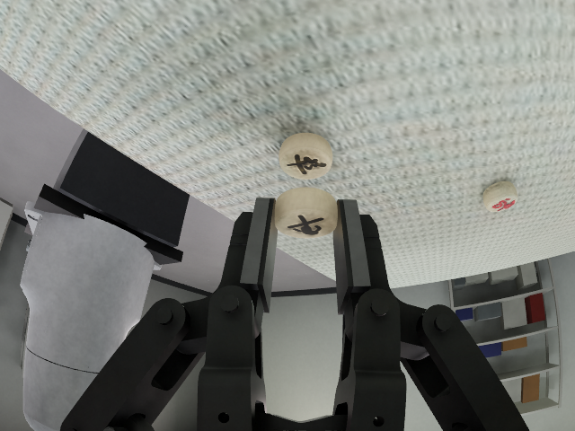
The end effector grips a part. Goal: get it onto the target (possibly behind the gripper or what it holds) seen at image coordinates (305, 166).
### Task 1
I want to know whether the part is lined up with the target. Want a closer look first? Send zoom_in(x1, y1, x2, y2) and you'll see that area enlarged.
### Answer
zoom_in(220, 100, 370, 250)
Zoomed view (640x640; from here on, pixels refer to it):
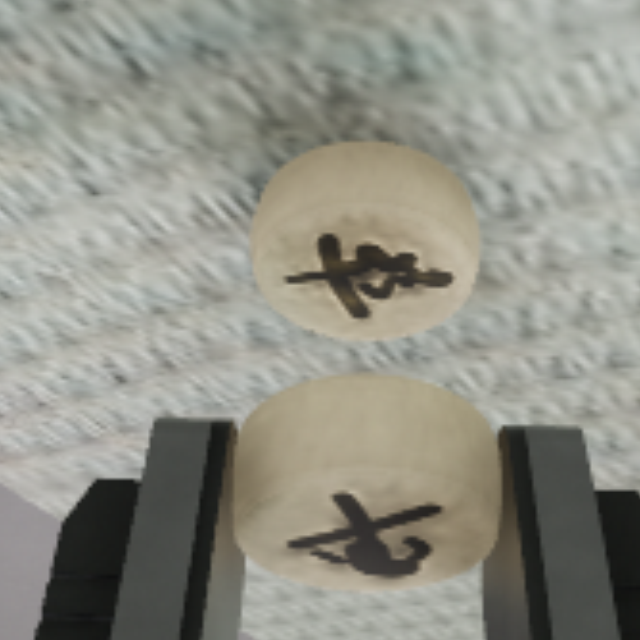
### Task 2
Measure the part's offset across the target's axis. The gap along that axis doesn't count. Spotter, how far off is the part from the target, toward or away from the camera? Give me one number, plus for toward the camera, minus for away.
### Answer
+6 mm
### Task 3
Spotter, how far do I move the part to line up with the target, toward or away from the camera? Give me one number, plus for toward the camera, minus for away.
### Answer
-6 mm
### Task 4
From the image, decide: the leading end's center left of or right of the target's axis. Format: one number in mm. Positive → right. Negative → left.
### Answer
+1
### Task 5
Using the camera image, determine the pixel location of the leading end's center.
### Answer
(366, 438)
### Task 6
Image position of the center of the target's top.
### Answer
(364, 283)
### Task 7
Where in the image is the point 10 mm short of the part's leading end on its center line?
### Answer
(365, 536)
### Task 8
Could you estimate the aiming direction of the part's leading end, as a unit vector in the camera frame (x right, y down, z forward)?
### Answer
[0.04, -0.88, 0.47]
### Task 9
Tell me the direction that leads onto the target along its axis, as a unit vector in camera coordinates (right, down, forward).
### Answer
[0.05, -0.89, 0.45]
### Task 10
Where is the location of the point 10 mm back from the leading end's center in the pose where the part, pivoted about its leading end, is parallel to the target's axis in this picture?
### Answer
(364, 537)
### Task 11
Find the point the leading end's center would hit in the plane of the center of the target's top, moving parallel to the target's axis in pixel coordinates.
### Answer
(370, 246)
